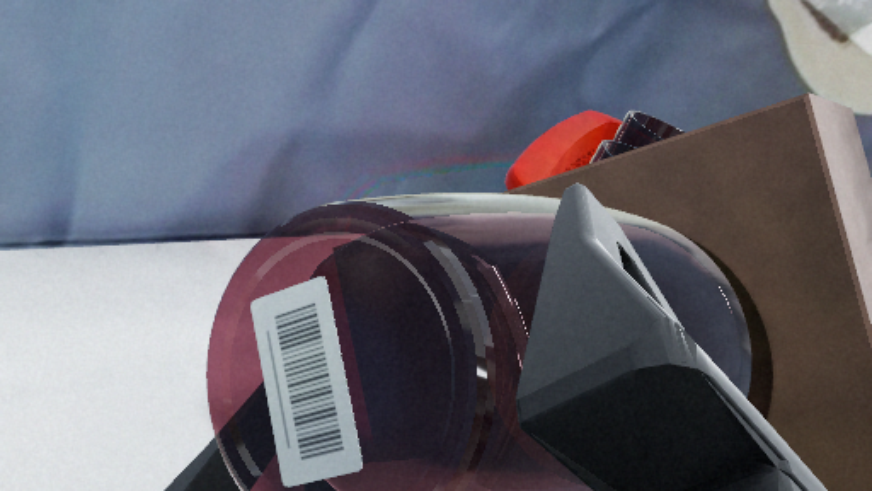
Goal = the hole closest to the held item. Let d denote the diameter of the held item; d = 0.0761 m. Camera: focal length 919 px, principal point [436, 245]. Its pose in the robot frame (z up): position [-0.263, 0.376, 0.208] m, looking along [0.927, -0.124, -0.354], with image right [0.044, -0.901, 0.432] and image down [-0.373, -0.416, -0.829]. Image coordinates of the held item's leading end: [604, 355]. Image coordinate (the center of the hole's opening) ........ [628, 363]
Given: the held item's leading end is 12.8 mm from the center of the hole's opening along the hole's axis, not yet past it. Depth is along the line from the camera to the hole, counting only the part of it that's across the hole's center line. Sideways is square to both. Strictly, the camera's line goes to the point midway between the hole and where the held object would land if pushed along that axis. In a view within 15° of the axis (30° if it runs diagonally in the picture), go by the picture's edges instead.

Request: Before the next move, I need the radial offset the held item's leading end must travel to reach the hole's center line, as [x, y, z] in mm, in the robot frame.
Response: [-2.0, -2.6, -2.6]

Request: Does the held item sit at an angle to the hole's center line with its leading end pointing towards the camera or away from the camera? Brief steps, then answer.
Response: If it were straight, the held item would be seen about 27° from end-on
It's seen about 19° from end-on
Its tail end leans 27 - 19 = 8° towards the camera, so its leading end points away from the camera
Answer: Away

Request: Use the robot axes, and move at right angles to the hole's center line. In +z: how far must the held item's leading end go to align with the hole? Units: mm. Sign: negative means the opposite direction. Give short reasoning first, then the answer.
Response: Move down in the image ≈ 4.2 mm, along [-0.50, -0.65, -0.57]
Move away from the camera ≈ 0.3 mm, along [0.35, 0.45, -0.82]
z: 4.2 × -0.57 + 0.3 × -0.82 = -2.6 mm
Answer: -2.6

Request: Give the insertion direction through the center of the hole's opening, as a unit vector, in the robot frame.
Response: [0.80, -0.61, 0.00]

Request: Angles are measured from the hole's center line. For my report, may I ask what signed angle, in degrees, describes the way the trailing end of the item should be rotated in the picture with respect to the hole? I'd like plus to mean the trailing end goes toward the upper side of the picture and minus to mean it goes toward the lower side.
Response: -5°

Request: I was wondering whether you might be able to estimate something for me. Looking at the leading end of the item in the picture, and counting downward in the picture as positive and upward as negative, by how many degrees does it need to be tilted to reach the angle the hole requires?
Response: -5°

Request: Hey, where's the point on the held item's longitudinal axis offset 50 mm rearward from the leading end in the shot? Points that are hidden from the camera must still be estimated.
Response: [528, 360]

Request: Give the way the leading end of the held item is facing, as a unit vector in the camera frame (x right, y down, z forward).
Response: [0.50, 0.08, 0.86]

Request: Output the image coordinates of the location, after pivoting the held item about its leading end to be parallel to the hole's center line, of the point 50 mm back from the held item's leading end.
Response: [508, 387]

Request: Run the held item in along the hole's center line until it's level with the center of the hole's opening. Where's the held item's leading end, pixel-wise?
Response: [624, 348]
